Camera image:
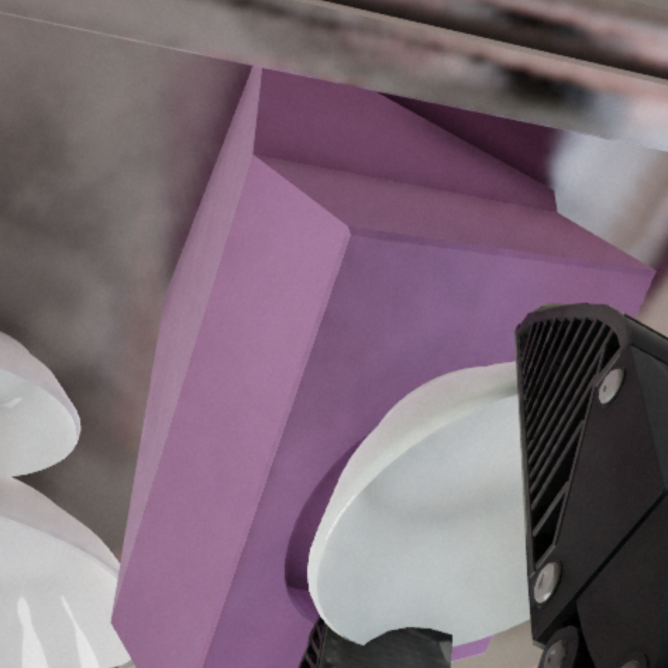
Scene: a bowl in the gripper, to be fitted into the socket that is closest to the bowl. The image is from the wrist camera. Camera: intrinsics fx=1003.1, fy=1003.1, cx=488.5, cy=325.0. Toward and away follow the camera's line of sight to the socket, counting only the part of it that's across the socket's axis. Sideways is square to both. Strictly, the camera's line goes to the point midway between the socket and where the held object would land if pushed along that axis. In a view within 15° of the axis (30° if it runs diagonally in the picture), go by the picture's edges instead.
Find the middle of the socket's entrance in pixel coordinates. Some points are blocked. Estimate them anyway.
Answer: [408, 518]
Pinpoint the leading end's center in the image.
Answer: [453, 435]
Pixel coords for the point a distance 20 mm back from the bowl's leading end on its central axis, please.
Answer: [496, 512]
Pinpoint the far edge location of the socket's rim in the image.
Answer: [463, 566]
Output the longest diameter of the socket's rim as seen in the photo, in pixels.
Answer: 281 px
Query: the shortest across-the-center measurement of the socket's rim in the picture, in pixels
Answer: 164 px
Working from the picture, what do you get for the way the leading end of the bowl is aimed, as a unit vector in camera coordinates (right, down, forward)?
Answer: [-0.40, -0.62, 0.67]
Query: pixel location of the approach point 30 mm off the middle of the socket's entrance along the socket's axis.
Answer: [488, 601]
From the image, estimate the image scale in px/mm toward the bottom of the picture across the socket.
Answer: 4.4
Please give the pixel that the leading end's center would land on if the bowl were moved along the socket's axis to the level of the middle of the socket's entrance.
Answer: [399, 387]
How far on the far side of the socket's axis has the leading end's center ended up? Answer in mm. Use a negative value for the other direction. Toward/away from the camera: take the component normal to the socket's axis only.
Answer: -33.5
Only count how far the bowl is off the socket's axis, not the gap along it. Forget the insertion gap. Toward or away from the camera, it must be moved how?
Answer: Away from the camera
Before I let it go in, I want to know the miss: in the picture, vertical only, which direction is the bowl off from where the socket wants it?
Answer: Up
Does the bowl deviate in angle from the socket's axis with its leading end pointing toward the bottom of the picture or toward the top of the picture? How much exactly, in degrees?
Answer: up, 15°
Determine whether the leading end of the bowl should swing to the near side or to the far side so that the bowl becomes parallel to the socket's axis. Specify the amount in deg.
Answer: near side, 1°
